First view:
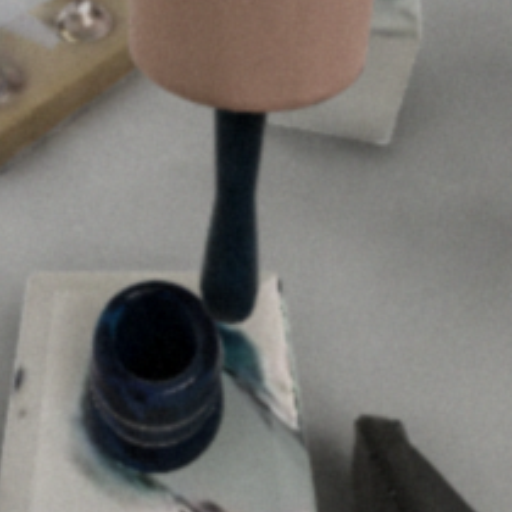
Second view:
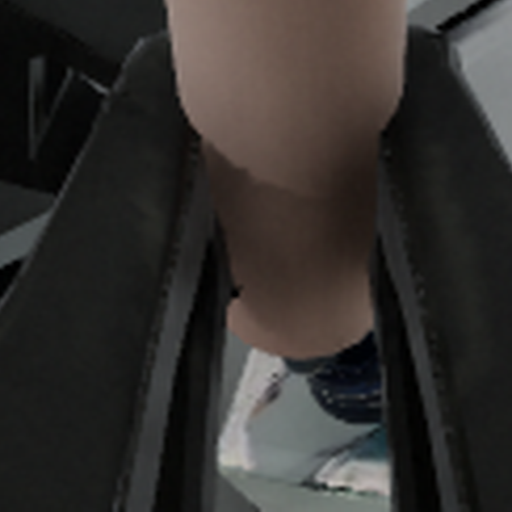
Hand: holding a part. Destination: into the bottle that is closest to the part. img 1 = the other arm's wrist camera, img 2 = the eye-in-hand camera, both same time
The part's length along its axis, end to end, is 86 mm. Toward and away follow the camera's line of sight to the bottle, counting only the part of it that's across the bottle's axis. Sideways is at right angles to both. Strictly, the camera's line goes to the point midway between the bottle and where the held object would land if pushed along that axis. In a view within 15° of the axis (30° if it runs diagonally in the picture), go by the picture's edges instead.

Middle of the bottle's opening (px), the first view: (155, 334)
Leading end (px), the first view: (227, 310)
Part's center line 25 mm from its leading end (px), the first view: (244, 46)
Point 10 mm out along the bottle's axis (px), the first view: (156, 273)
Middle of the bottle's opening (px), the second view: (346, 332)
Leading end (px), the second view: (305, 359)
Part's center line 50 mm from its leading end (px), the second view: (294, 158)
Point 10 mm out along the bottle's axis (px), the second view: (325, 298)
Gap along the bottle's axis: 6.5 mm
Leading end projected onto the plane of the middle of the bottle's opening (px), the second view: (319, 379)
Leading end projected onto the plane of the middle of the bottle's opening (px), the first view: (222, 348)

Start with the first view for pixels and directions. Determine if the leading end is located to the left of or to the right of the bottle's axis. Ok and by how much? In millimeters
Right, 6.0 mm

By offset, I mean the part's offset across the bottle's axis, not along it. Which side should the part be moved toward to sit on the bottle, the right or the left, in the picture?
left

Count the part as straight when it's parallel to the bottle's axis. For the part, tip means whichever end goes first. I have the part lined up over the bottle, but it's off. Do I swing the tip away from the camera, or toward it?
Away from the camera.

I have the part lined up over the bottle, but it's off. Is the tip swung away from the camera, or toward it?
Toward the camera.

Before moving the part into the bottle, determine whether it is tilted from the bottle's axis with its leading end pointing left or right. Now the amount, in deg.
Right, 1°

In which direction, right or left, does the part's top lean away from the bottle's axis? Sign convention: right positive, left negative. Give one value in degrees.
-1

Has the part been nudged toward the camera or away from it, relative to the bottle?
Toward it

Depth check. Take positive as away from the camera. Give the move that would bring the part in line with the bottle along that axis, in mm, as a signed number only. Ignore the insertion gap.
+0.7
